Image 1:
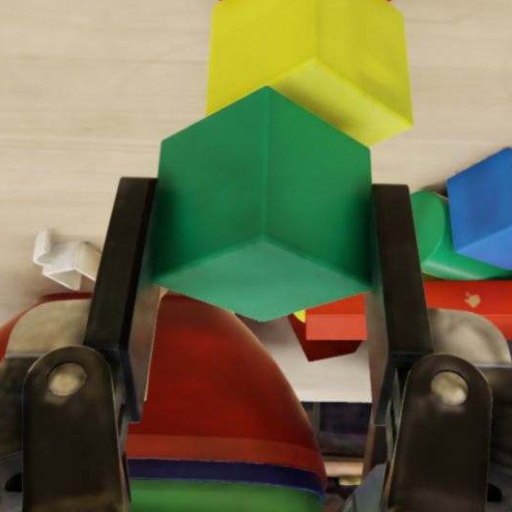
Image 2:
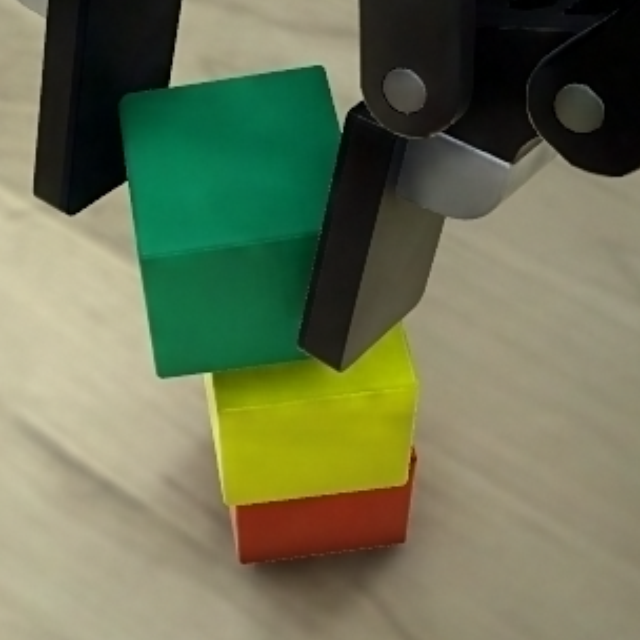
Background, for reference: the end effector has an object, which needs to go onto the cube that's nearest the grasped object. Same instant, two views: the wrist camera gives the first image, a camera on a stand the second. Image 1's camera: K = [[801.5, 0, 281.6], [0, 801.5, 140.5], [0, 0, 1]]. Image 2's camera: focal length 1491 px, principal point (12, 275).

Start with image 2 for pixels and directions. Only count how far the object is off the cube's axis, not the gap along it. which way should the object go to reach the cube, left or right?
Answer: right
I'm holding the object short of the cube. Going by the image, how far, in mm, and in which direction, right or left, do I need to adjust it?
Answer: 8.2 mm, right
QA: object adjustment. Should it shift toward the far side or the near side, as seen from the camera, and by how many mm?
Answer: Near side, 3.0 mm
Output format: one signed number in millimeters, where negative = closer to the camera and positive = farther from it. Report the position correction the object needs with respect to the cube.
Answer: -3.0
